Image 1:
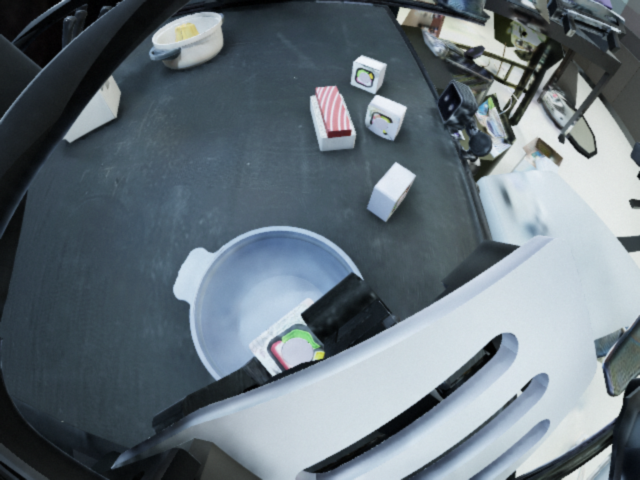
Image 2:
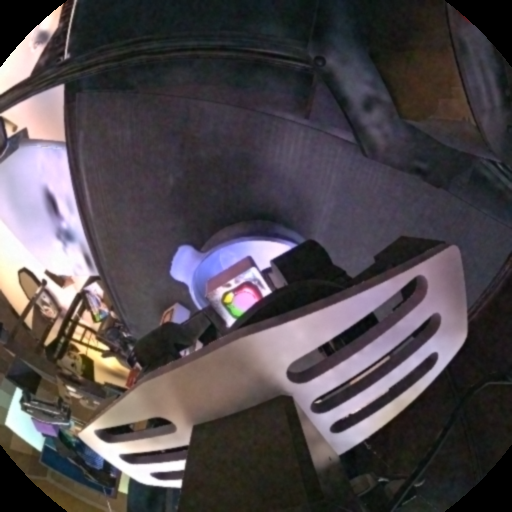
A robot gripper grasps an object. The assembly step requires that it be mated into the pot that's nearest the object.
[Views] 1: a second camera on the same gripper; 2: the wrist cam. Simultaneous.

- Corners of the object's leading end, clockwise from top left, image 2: (205, 281), (249, 254), (273, 291), (232, 314)

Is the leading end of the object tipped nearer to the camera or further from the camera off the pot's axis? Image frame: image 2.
Further

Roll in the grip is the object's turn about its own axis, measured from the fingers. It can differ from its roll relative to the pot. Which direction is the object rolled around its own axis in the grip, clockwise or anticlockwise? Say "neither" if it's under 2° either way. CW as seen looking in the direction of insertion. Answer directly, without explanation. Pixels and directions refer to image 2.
neither
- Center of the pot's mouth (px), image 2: (257, 294)
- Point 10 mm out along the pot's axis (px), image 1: (275, 308)
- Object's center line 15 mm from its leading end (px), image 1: (299, 348)
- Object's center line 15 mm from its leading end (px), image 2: (242, 296)
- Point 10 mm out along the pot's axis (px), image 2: (257, 303)
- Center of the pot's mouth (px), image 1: (277, 311)
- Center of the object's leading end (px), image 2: (240, 286)
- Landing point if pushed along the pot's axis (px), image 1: (303, 342)
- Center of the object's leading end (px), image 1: (303, 341)

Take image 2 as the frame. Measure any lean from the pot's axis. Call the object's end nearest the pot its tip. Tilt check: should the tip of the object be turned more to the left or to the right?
right
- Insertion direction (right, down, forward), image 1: [-0.03, 0.40, 0.91]

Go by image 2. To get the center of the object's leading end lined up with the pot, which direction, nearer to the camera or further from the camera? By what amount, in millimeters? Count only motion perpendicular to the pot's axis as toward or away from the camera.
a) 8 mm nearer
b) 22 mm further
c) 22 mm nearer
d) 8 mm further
b
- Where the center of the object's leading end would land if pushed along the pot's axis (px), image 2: (241, 276)

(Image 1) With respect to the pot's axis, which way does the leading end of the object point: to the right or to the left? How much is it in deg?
6° right

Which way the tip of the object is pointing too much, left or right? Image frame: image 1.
It points too much to the right.
